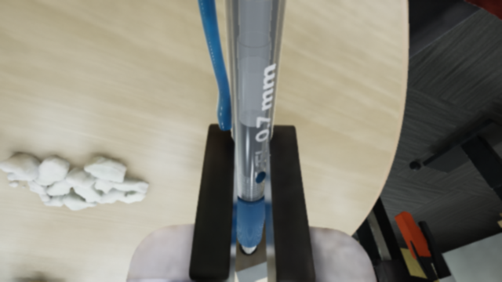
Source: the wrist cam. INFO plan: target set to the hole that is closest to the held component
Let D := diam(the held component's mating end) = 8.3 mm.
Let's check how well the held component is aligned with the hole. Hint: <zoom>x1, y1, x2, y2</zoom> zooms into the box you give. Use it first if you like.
<zoom>200, 182, 300, 282</zoom>
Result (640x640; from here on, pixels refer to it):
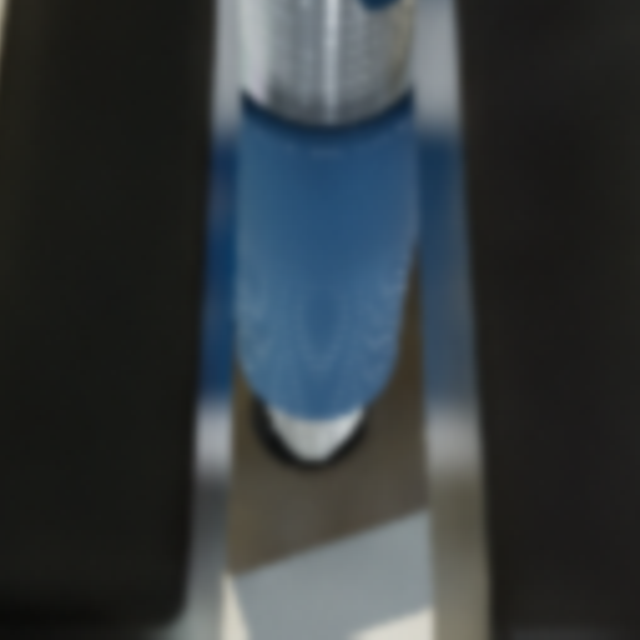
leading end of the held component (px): (314, 435)
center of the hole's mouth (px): (309, 406)
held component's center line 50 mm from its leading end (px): (315, 111)
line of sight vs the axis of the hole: 20.0°
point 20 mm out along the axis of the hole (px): (292, 302)
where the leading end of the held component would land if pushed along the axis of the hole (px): (315, 447)
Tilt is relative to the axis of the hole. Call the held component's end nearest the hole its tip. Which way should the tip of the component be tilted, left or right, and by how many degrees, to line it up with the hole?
Right, 3.3 degrees
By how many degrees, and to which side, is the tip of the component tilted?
3.3° to the left
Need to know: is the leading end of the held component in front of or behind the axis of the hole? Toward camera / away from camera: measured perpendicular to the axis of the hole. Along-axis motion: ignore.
in front
